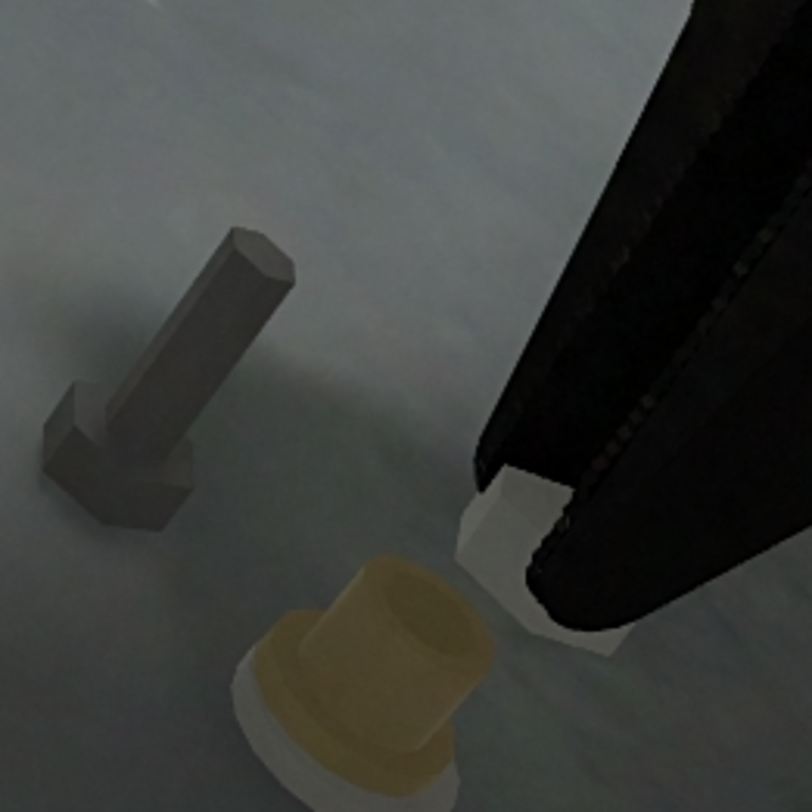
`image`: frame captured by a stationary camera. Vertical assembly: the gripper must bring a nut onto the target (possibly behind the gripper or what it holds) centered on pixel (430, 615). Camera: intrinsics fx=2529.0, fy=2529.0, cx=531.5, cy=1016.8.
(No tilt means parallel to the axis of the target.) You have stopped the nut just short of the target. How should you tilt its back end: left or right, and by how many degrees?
Right, 5°
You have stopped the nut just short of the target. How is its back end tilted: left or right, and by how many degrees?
Left, 5°
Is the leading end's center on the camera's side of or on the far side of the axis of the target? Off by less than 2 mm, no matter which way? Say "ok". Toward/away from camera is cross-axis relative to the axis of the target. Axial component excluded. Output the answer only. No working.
far side
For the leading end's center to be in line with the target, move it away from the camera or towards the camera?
towards
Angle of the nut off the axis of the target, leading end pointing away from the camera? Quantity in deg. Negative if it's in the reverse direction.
-3
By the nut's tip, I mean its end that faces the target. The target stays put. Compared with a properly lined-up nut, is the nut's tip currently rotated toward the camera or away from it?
The tip is rotated 3° toward the camera.
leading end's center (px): (535, 585)
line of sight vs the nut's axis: 68°
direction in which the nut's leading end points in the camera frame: [-0.55, 0.67, 0.50]
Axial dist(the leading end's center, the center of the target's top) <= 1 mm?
no
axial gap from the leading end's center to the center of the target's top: 0.4 cm
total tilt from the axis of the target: 5°
